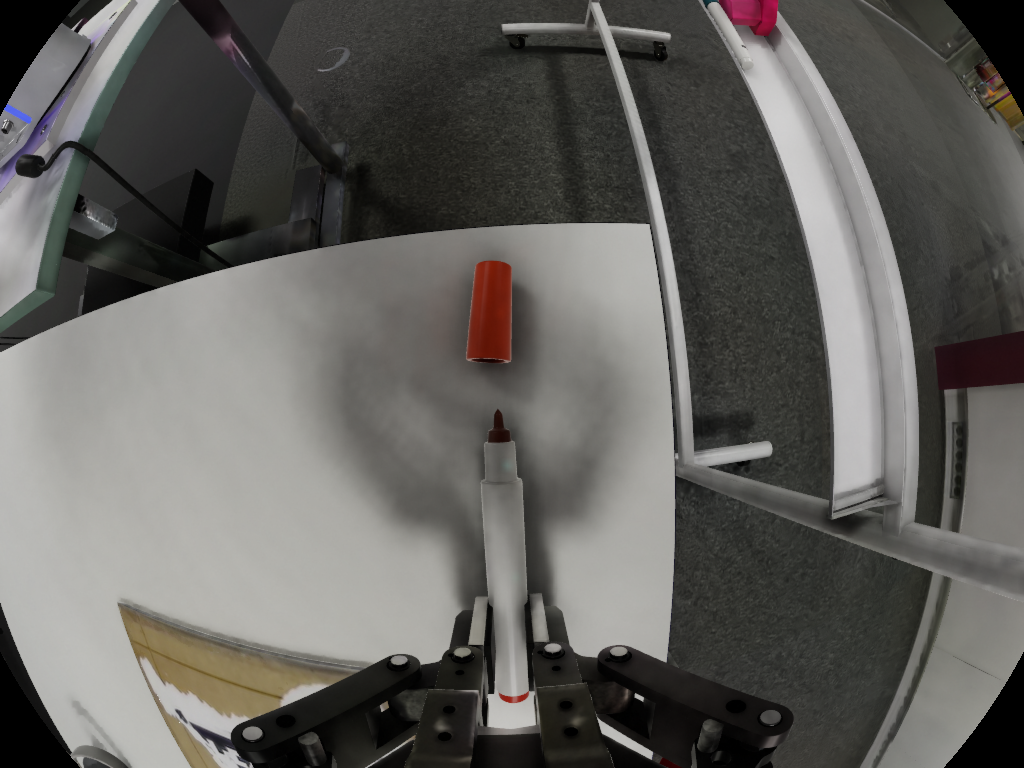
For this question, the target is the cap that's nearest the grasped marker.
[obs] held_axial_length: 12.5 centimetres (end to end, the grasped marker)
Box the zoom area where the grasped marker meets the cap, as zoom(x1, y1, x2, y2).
zoom(400, 310, 580, 490)
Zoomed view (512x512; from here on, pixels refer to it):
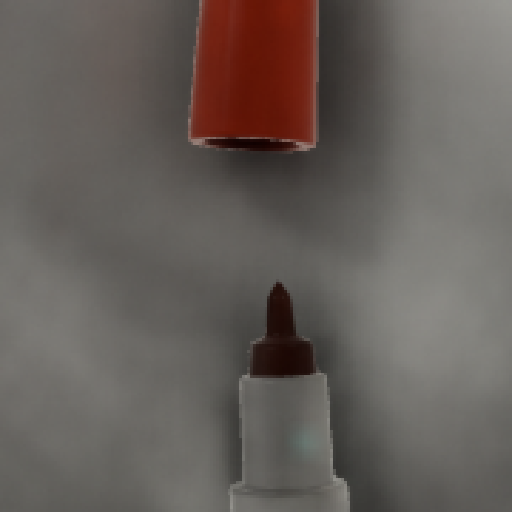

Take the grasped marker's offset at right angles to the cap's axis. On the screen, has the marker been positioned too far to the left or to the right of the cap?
It has been positioned too far to the right.

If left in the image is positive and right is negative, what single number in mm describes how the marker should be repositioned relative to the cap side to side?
+4 mm

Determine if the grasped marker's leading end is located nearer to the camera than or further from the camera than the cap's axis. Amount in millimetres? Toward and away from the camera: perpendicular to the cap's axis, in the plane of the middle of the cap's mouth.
Hard to tell from this view: somewhere between 6 mm nearer and 7 mm further. A closer look or another angle would help.

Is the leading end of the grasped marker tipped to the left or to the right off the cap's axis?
Left

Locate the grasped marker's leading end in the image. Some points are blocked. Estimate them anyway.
(278, 279)

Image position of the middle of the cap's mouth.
(251, 144)

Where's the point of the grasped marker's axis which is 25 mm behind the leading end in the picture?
(288, 475)

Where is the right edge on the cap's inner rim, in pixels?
(298, 146)

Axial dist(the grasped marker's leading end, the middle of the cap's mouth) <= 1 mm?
No

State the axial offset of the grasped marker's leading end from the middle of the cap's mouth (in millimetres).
17 mm

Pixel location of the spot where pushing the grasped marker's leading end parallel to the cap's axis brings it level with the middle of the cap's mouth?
(284, 145)
